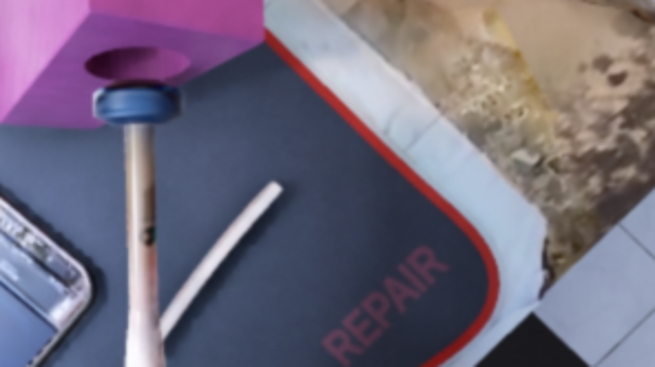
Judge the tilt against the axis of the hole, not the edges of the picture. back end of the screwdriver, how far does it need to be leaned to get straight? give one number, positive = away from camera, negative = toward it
-5°

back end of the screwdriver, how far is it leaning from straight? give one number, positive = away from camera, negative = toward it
+5°

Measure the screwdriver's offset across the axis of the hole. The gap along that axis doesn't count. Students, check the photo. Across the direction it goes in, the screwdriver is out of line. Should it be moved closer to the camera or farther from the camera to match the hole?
Farther
